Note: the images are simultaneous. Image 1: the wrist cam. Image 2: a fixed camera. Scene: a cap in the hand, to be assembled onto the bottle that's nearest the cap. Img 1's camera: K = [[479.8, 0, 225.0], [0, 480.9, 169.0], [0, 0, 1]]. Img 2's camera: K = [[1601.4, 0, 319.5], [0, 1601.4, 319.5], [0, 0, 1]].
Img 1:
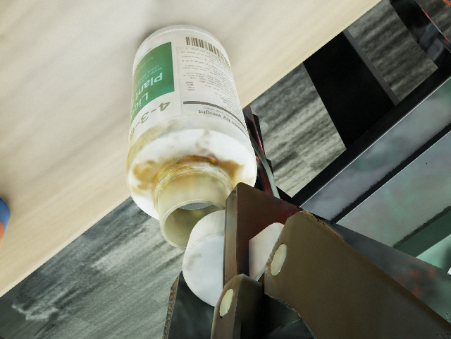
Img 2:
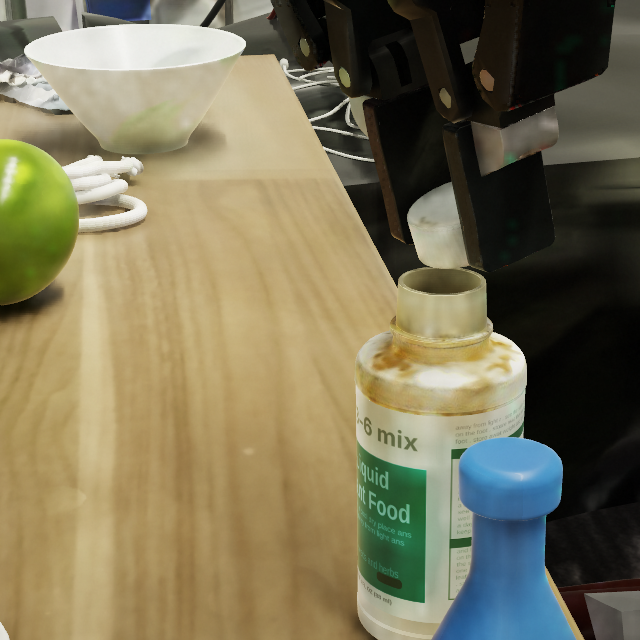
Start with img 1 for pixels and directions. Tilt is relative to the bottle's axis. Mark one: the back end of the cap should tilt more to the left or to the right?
right

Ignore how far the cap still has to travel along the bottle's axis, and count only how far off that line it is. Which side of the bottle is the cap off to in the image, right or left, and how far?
Right, 10.2 mm

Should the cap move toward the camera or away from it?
toward

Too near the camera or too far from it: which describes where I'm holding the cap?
Too far from it.

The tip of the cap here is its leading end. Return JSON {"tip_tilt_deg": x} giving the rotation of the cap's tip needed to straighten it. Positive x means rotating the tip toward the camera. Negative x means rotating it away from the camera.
{"tip_tilt_deg": 12.7}

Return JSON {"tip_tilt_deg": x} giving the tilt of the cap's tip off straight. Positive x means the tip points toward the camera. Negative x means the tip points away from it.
{"tip_tilt_deg": -12.7}

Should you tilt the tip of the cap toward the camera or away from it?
toward
